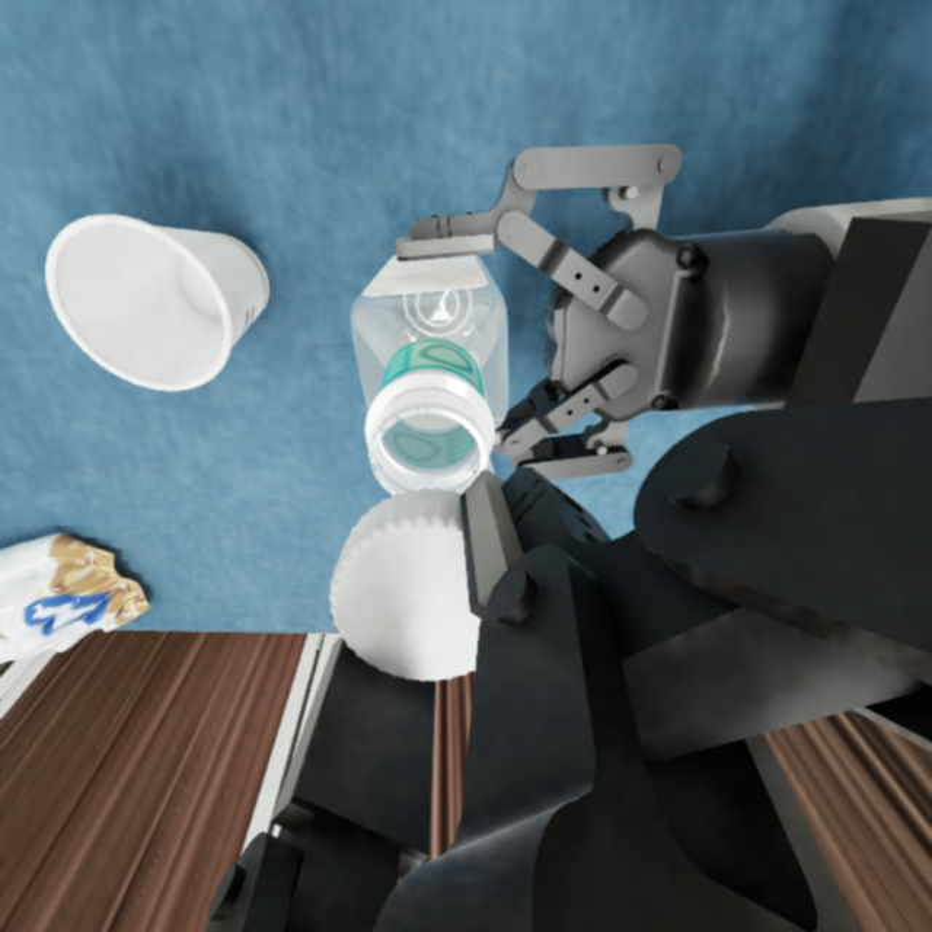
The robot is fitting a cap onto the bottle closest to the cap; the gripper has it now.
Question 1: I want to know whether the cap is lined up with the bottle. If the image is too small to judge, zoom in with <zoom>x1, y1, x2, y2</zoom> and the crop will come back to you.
<zoom>240, 290, 610, 660</zoom>
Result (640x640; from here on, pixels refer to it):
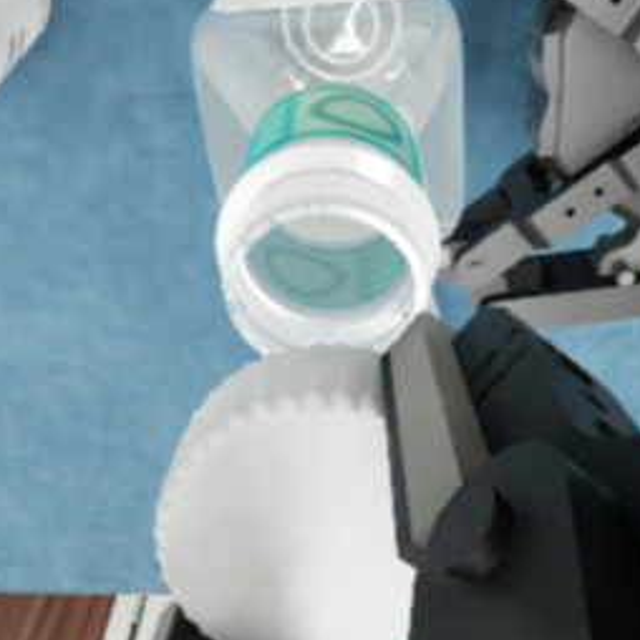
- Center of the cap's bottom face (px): (330, 479)
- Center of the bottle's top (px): (326, 296)
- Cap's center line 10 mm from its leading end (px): (327, 528)
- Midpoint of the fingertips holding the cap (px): (357, 534)
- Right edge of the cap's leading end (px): (479, 485)
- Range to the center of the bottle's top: 11.3 cm
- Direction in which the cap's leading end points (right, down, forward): [-0.04, -0.33, 0.94]
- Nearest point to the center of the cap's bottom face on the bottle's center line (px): (317, 430)
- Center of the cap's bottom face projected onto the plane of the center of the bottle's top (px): (336, 338)
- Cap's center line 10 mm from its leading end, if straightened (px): (328, 544)
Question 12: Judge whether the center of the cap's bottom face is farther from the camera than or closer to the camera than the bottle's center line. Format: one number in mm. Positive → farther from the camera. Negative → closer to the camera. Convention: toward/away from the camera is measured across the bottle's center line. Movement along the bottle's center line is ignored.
7.8
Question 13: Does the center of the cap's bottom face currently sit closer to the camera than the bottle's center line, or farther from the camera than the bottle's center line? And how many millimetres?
Farther, 7.8 mm
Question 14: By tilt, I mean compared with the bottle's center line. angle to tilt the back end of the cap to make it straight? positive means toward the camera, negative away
-13°
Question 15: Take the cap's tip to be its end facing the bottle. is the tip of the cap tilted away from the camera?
yes
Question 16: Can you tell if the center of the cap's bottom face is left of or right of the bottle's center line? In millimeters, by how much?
Right, 1.8 mm
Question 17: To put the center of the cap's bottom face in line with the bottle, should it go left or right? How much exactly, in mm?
Left, 1.8 mm
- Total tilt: 13 degrees
